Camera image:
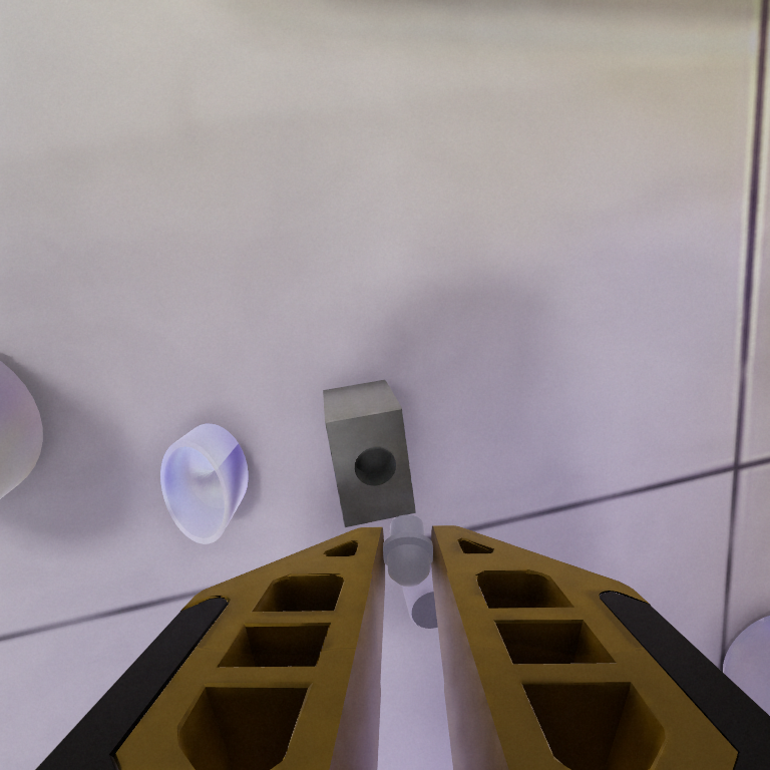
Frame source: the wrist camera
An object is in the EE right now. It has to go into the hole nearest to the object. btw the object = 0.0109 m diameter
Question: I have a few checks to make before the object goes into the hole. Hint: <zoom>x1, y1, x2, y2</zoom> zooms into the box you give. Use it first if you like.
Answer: <zoom>300, 420, 520, 640</zoom>
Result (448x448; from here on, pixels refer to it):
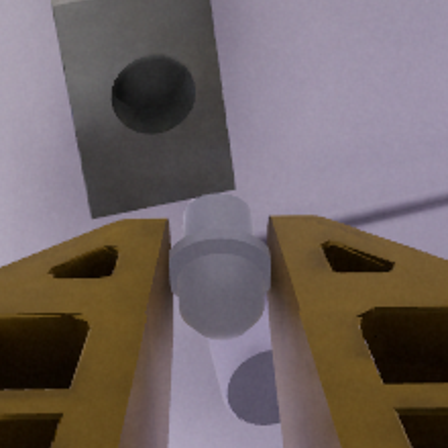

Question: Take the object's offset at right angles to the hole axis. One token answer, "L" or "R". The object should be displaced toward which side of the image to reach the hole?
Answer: L

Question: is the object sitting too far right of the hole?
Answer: yes

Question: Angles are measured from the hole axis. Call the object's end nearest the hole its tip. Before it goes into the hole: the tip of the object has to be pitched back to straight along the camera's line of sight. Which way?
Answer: Away from the lens

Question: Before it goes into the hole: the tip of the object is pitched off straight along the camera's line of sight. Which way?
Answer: Toward the lens

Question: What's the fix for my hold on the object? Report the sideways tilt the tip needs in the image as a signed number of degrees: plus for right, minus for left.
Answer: -13°
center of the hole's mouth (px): [153, 95]
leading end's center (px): [217, 217]
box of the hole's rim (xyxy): [111, 55, 195, 134]
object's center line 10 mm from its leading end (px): [221, 299]
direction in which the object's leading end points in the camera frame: [0.01, -0.53, 0.85]
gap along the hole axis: 30.7 mm
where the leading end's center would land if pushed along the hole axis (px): [175, 93]
